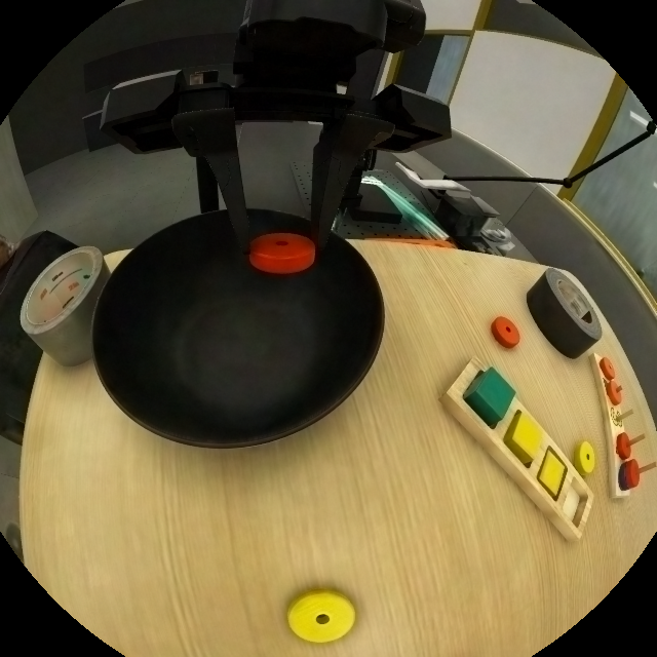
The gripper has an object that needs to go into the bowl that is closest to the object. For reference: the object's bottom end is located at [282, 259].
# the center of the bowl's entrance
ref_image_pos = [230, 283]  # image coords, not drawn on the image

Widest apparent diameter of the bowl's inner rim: 290 px
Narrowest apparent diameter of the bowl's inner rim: 230 px
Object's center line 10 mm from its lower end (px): [282, 243]
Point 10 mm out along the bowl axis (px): [228, 269]
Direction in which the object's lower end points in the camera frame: [-0.10, 0.77, 0.64]
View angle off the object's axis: 65°
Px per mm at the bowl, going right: 1.8
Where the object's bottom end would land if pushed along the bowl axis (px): [281, 265]
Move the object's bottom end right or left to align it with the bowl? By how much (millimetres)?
Left, 29.2 mm
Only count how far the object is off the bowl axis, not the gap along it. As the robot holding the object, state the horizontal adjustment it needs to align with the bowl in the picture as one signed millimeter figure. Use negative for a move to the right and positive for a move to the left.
+29.2 mm
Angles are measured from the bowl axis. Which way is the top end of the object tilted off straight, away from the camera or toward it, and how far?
Away from the camera, 14 degrees
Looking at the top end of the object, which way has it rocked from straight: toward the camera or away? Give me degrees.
Away from the camera, 14°
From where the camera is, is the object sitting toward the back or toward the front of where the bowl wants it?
back
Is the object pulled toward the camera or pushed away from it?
pushed
